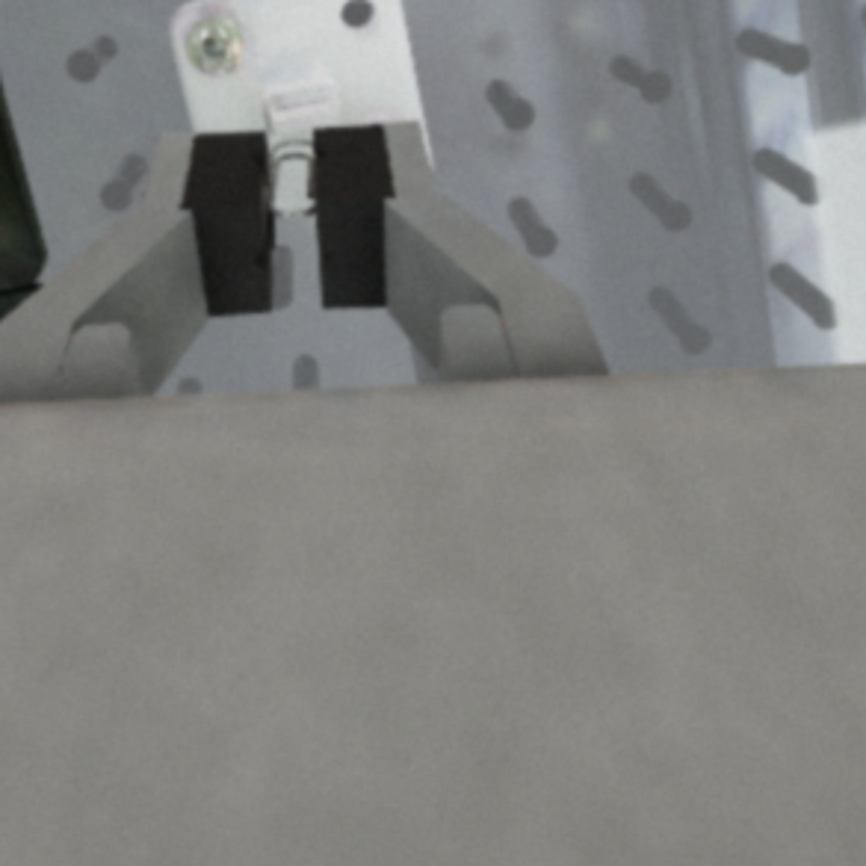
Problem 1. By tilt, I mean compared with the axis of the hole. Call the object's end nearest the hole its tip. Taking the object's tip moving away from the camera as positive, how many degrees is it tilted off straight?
5°
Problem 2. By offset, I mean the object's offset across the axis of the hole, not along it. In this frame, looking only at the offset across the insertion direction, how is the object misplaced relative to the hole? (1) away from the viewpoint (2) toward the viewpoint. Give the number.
1
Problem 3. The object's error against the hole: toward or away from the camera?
Away
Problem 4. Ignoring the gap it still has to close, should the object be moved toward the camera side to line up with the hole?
Yes
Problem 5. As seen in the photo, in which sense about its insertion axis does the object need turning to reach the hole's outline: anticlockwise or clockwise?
anticlockwise
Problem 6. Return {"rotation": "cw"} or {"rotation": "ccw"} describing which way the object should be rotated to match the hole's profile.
{"rotation": "ccw"}
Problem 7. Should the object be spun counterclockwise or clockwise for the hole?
Counterclockwise
